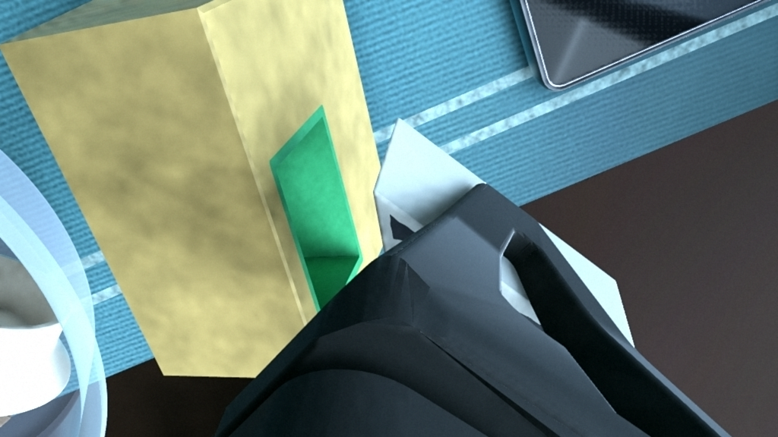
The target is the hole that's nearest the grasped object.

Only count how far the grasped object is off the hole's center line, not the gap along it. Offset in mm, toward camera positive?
27 mm
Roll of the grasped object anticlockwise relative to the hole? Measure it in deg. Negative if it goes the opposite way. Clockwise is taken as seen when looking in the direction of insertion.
+2
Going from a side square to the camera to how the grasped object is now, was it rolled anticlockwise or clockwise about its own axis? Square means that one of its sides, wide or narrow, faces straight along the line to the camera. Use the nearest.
anticlockwise
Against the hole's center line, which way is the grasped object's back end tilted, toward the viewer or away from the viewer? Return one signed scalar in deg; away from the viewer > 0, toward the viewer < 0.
+6
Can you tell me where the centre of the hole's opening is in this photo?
(324, 219)
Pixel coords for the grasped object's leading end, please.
(402, 249)
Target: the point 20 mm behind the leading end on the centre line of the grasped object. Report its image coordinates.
(512, 244)
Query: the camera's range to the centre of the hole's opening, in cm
14.8 cm
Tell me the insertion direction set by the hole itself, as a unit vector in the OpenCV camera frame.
[-0.95, 0.06, 0.30]
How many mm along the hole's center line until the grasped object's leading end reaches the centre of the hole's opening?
27 mm
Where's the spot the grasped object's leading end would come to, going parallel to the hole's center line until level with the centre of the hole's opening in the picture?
(270, 254)
